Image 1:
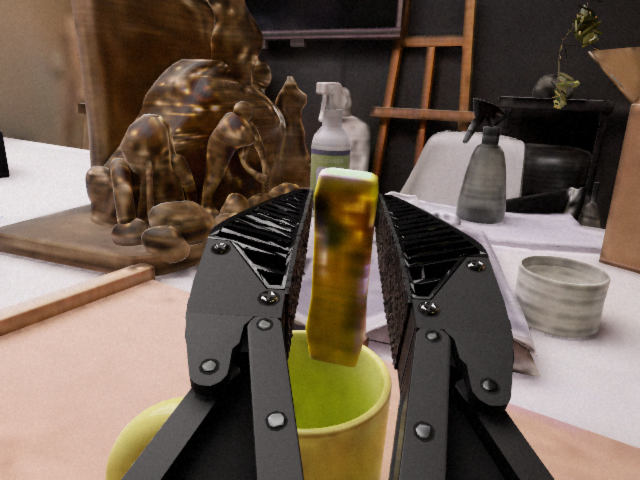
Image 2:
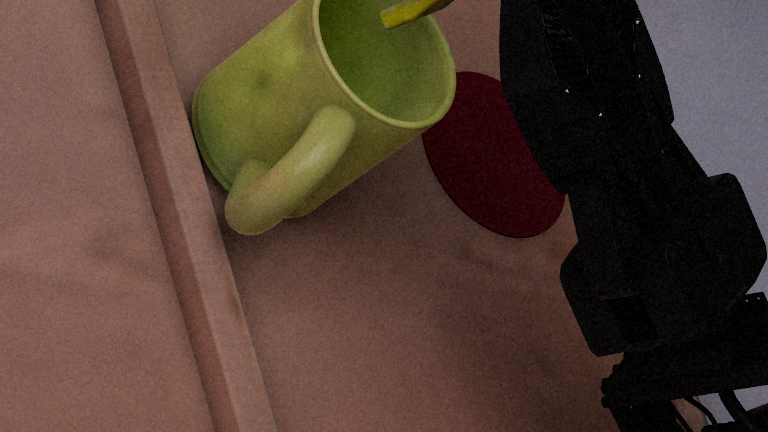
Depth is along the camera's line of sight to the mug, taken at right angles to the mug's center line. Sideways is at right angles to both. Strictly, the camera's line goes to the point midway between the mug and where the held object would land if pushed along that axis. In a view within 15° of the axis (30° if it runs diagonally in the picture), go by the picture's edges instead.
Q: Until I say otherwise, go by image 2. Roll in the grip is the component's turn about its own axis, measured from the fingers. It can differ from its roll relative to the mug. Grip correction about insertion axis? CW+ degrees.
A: -11°

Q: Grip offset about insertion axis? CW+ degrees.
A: +11°

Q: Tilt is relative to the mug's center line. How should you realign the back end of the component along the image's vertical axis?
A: Tilt it up

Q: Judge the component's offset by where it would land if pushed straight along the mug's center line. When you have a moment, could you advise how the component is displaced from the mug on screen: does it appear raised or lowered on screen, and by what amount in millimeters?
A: Raised, 7.9 mm

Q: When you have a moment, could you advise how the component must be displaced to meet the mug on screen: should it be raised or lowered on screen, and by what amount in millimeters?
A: Lowered, 7.9 mm

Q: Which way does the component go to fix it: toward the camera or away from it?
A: Toward the camera, 13.0 mm.
